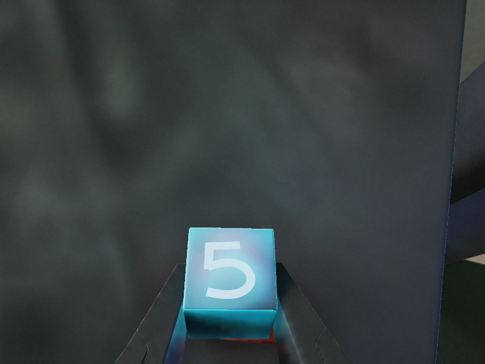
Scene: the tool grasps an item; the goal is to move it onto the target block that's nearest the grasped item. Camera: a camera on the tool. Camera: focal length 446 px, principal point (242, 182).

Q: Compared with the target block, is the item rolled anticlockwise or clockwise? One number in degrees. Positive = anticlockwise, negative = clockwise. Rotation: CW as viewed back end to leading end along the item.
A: 4.5

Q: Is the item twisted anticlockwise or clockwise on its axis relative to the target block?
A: Anticlockwise

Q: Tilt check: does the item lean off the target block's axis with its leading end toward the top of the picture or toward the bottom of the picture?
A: Down

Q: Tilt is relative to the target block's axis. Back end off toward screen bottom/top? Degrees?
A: Toward screen top, 17.3°

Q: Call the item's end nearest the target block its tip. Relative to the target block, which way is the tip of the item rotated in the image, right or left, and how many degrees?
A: Right, 2.7 degrees

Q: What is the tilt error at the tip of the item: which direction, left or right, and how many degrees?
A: Right, 2.7°

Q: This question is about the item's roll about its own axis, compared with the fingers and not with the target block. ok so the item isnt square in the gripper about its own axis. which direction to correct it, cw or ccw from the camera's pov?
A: ccw

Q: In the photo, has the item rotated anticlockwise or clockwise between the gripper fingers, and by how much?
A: It has rotated 1.7° clockwise between the fingers.

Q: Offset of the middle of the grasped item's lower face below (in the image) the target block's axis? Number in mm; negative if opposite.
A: -0.2

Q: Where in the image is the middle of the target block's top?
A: (243, 302)

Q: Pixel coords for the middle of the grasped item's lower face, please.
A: (229, 300)

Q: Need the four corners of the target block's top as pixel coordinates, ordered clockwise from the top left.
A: (210, 260), (282, 268), (277, 345), (201, 337)

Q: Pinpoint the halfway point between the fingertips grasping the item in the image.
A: (223, 272)

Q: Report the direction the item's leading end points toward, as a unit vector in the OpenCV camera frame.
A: [-0.05, 0.59, 0.81]

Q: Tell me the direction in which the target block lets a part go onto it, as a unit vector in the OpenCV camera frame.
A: [-0.10, 0.32, 0.94]

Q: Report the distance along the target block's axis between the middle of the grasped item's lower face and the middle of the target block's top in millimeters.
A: Can't tell exactly when looking along the axis: probably 2 to 22 mm. A look from the side would help.

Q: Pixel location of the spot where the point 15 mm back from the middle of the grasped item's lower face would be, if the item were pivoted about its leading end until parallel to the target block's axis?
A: (232, 297)

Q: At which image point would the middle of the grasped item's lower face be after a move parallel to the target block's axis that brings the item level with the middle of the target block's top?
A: (227, 301)

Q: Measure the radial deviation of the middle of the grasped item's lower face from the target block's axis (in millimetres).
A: 6.3
